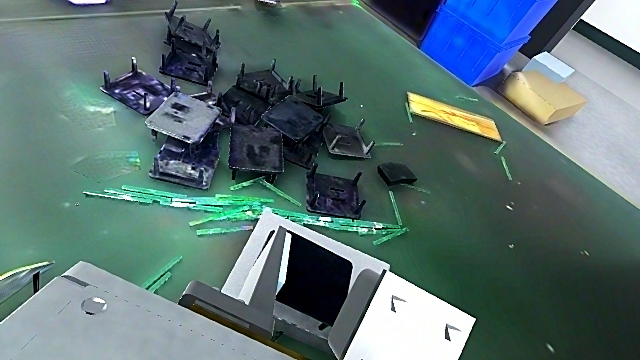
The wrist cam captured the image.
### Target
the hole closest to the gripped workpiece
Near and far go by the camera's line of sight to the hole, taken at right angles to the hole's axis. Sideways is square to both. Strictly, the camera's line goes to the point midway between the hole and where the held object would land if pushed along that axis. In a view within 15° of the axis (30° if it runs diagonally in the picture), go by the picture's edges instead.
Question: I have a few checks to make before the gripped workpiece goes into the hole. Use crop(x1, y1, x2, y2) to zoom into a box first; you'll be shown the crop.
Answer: crop(170, 130, 400, 360)
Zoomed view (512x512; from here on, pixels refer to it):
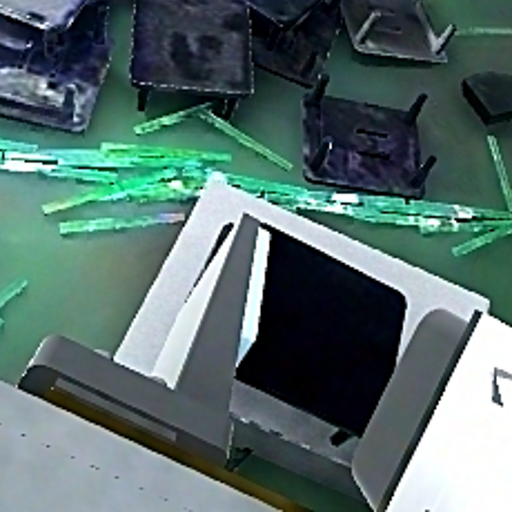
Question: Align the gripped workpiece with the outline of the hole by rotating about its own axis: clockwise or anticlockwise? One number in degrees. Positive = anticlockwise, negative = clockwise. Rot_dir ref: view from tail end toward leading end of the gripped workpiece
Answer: -1.5
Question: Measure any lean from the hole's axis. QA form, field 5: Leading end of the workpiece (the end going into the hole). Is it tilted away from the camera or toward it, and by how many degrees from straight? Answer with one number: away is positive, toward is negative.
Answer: -5.0°
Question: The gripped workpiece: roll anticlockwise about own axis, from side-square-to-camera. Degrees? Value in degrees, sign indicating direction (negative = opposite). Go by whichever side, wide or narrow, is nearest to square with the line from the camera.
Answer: 23.1
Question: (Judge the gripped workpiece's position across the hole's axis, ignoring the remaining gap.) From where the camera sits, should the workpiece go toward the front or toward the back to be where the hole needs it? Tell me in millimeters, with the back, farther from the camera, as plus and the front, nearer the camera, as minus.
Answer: +14.8 mm
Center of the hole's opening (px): (279, 308)
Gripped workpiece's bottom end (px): (284, 354)
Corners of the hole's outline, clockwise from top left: (226, 219), (375, 285), (339, 409), (169, 335)
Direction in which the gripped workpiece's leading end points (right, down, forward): [-0.44, 0.62, 0.65]
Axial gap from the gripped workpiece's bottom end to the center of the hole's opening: 0.83 cm
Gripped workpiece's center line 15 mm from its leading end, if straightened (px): (301, 327)
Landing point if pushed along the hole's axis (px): (276, 367)
